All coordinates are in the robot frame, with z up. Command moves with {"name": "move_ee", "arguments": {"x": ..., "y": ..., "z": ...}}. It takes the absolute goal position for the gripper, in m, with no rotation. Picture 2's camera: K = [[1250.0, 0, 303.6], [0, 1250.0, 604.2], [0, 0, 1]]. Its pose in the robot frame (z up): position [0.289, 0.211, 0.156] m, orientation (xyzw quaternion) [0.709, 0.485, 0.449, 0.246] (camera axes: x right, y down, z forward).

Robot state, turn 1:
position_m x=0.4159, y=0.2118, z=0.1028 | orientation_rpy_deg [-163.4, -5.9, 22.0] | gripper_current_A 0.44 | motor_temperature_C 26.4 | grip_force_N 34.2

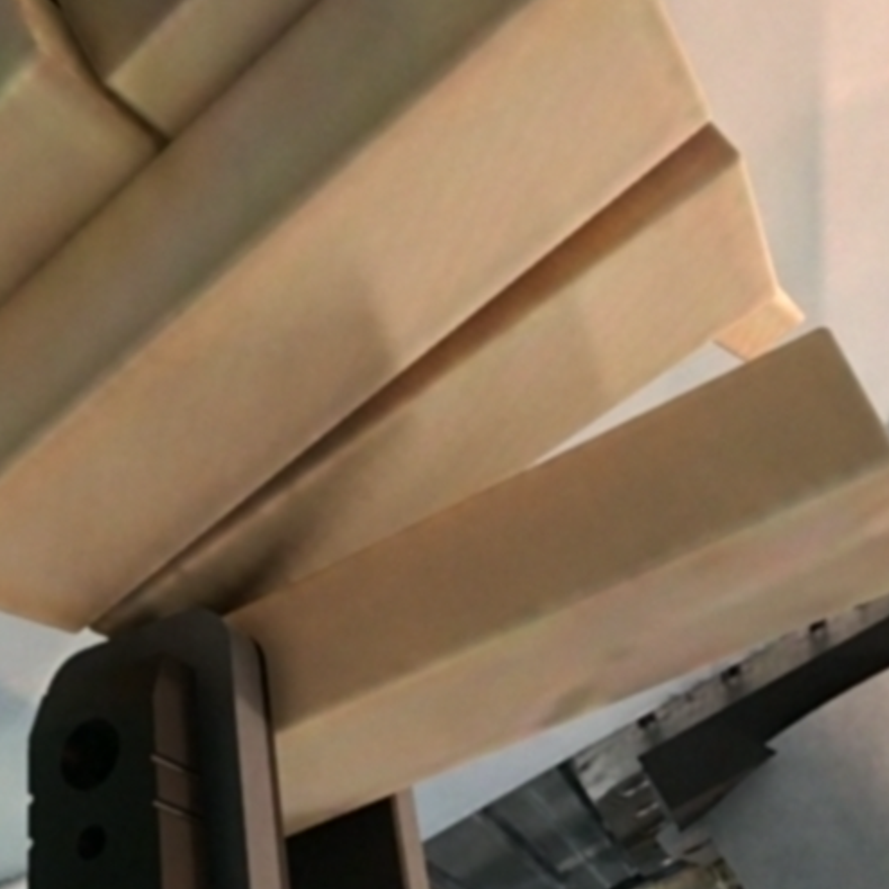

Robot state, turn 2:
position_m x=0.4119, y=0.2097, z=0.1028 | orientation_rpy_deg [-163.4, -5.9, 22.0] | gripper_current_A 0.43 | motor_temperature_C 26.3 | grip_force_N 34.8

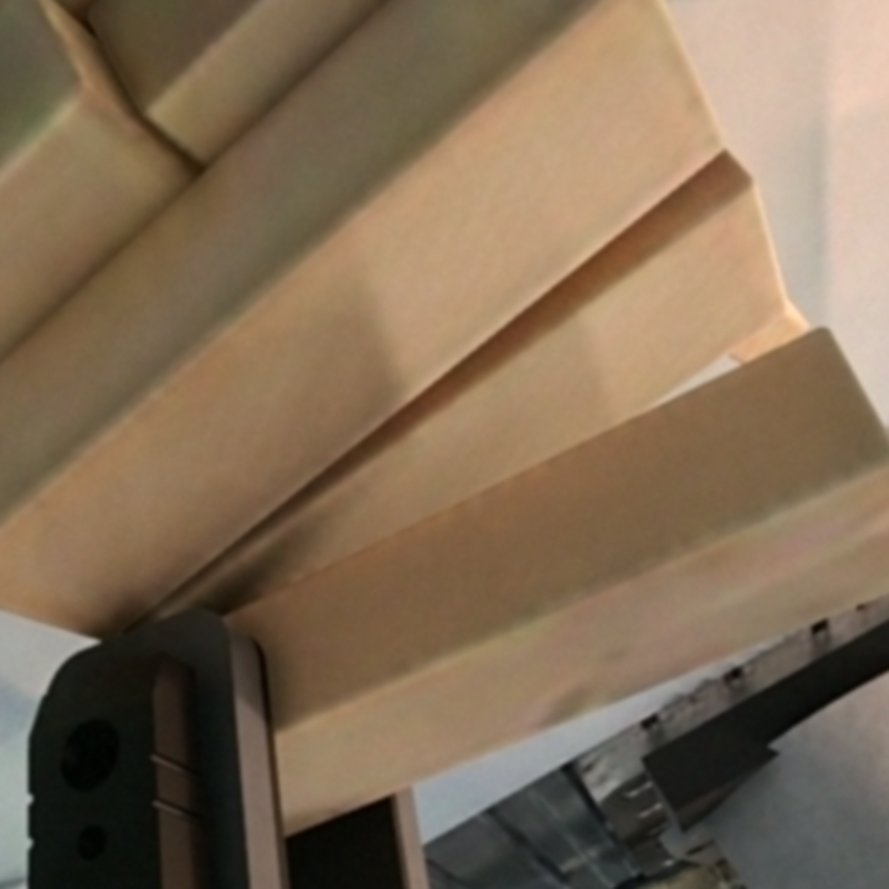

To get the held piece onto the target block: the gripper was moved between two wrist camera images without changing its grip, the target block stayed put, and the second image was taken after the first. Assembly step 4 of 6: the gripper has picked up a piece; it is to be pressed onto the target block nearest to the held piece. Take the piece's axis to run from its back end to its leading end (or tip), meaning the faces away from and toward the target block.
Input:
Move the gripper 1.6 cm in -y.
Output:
{"name": "move_ee", "arguments": {"x": 0.4119, "y": 0.1937, "z": 0.1028}}
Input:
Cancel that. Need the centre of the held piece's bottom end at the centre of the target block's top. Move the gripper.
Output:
{"name": "move_ee", "arguments": {"x": 0.4108, "y": 0.2124, "z": 0.0929}}
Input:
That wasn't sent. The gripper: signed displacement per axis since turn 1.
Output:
x=-0.0040, y=-0.0021, z=0.0000
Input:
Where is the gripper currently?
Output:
x=0.4119, y=0.2097, z=0.1028
